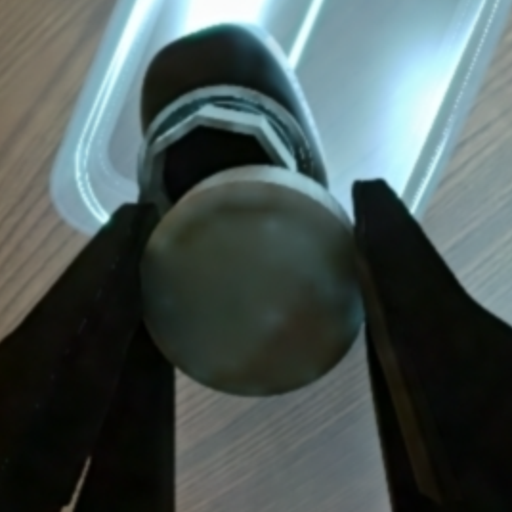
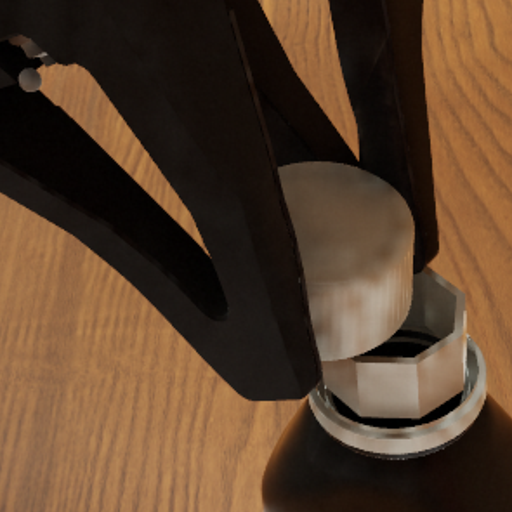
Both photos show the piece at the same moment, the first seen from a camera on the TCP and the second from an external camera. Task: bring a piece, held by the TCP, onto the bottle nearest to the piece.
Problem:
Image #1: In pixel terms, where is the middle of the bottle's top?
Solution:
(215, 195)
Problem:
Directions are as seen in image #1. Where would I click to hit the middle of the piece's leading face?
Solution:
(259, 266)
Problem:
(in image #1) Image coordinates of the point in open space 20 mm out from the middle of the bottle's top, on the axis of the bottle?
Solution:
(198, 234)
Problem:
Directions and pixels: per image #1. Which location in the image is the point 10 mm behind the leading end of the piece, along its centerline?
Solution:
(254, 284)
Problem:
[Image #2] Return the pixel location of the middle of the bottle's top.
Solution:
(392, 312)
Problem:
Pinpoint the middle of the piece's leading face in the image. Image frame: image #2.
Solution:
(317, 292)
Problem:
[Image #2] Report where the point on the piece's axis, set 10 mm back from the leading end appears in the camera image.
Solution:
(318, 246)
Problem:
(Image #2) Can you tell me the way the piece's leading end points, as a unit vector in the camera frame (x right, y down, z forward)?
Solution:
[-0.02, 0.70, 0.71]
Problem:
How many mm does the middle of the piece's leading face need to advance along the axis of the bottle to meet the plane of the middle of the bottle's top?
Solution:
4 mm
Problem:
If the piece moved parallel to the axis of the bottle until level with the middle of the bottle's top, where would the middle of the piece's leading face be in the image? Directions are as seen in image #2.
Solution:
(319, 310)
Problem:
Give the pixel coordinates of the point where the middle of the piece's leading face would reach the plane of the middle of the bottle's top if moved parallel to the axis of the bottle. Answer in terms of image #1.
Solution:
(260, 257)
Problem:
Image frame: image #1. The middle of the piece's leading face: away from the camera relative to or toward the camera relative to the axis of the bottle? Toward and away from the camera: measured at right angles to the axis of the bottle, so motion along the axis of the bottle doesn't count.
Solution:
Away
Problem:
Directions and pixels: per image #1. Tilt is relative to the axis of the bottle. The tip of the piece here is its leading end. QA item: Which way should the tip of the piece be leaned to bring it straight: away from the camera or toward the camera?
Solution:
The tip should be leaned 5.1° toward the camera.
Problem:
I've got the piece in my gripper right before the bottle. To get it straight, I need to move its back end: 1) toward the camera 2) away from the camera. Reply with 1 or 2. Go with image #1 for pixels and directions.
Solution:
2
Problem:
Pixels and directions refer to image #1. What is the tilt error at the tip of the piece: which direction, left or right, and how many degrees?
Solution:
Right, 2.6°
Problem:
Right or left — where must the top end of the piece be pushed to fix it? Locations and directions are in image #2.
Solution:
It must be pushed to the left.
